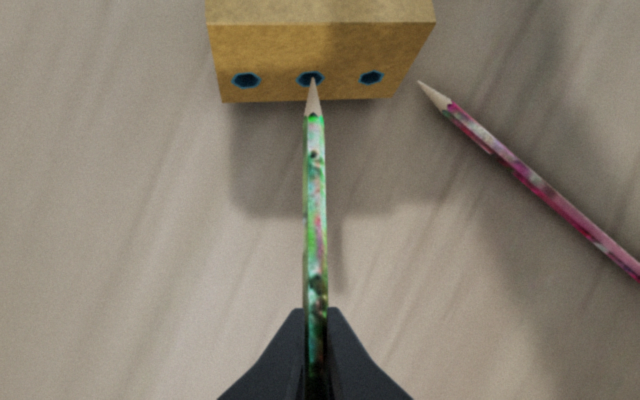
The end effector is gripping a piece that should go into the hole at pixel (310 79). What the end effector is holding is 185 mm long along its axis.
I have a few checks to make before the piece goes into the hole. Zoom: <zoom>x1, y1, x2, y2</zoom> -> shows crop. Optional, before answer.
<zoom>230, 10, 390, 170</zoom>
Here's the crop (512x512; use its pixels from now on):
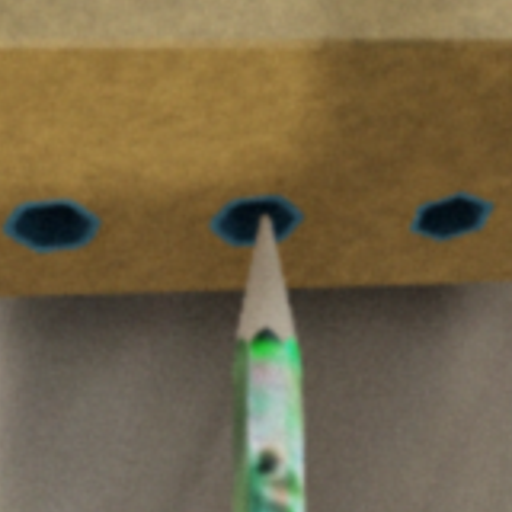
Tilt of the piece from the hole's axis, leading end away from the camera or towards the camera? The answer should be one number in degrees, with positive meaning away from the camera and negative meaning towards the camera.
8.8
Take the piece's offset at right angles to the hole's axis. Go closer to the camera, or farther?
Farther.
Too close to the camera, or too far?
Too close.
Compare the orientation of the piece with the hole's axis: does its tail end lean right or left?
Left
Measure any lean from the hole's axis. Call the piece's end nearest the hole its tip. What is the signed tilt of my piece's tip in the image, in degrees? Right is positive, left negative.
4.8°
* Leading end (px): (265, 217)
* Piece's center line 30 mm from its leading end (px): (267, 439)
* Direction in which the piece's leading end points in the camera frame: [-0.02, -0.92, 0.40]
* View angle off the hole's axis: 58.4 degrees
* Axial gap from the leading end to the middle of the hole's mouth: 5.3 mm
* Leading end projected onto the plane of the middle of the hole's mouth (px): (260, 178)
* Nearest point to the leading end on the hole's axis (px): (261, 259)
